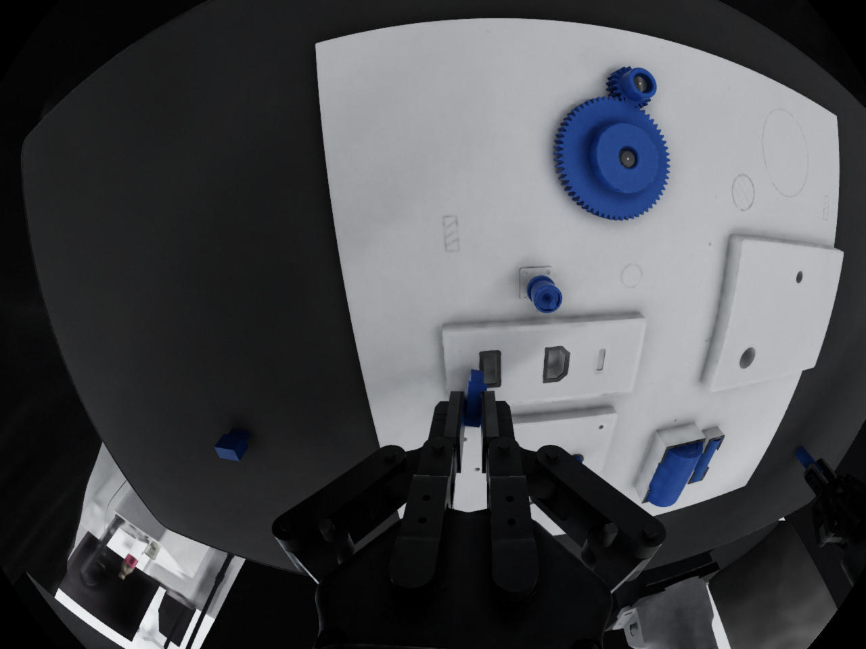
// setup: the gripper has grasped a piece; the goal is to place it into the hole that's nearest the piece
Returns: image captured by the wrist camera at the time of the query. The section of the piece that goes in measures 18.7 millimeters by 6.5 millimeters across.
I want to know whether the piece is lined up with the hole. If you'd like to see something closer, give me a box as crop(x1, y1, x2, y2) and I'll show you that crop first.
crop(420, 320, 520, 420)
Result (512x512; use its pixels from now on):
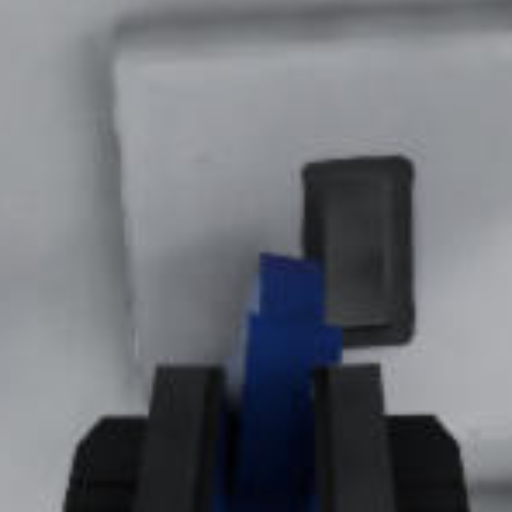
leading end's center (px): (272, 315)
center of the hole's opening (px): (358, 256)
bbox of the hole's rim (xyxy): [321, 174, 393, 333]
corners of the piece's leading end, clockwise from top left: (261, 251), (323, 260), (283, 374), (225, 366)
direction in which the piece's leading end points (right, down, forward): [0.09, -0.63, 0.77]
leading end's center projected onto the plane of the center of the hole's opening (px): (271, 290)

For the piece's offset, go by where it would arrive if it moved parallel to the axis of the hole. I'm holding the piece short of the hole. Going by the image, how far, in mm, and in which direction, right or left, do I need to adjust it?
9.8 mm, right

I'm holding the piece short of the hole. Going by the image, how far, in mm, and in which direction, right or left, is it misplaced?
9.8 mm, left

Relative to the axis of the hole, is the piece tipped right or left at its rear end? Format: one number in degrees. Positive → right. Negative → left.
-4.3

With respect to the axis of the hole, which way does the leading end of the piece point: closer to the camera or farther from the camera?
closer

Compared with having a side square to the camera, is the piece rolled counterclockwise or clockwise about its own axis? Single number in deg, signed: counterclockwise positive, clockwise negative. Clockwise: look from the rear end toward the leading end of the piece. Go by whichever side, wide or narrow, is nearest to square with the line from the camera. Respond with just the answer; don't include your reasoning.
-12.0

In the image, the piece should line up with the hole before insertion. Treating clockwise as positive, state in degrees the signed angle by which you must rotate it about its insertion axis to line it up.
-14.2°

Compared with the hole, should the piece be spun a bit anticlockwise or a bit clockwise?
anticlockwise

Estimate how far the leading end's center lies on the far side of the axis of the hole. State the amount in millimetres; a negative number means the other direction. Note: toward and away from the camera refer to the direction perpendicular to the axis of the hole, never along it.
2.9

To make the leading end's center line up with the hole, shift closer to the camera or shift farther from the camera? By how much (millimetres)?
closer, 2.9 mm
